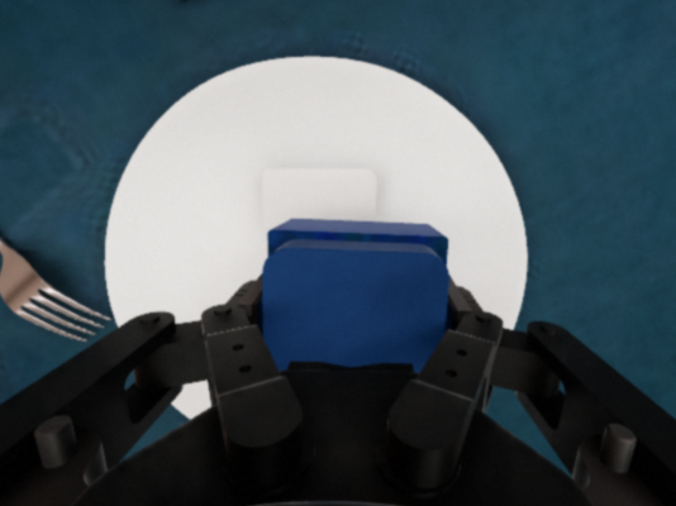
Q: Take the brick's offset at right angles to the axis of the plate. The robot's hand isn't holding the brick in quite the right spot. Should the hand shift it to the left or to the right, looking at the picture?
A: It should shift it to the left.
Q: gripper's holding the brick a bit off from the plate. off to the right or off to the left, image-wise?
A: to the right
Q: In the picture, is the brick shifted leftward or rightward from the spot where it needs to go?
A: It's shifted rightward.
